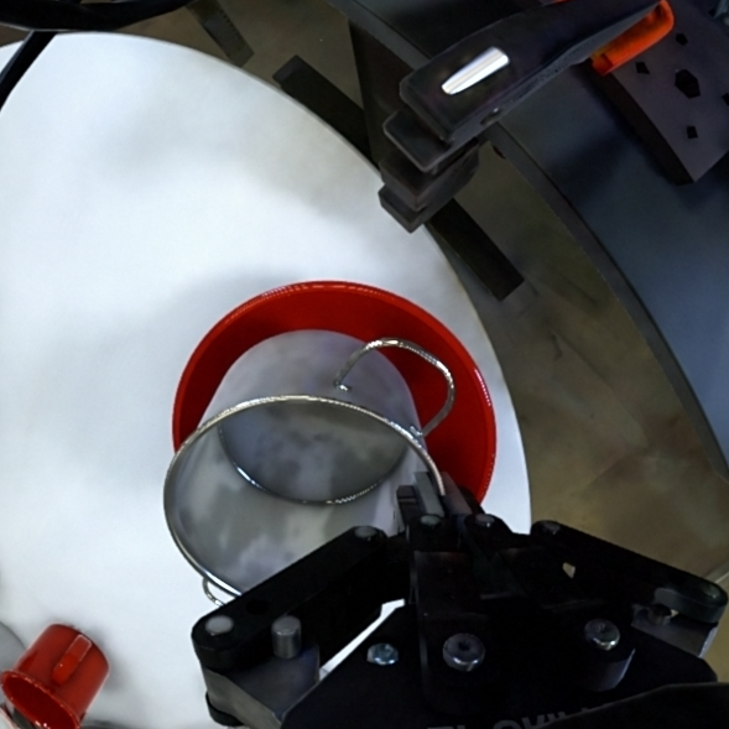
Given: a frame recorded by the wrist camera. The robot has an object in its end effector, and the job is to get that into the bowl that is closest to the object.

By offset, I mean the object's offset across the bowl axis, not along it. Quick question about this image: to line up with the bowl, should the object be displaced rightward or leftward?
It should be displaced rightward.
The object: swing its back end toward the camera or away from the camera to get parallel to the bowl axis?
Toward
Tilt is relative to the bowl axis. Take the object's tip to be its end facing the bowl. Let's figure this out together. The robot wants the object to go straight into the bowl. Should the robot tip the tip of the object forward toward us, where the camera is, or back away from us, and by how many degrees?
Back away from us, 7 degrees.
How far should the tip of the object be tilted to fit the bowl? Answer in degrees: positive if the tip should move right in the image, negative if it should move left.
+8°
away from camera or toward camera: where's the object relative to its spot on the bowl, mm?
toward camera, 15.2 mm
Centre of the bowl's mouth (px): (327, 453)
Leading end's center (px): (314, 425)
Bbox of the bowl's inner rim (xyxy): [179, 292, 487, 580]
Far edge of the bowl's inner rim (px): (282, 570)
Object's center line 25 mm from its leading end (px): (310, 455)
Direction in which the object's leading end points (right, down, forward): [0.01, -0.52, 0.86]
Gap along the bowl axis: 10.1 mm
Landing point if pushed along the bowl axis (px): (317, 417)
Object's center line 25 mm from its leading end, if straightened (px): (304, 446)
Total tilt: 11°
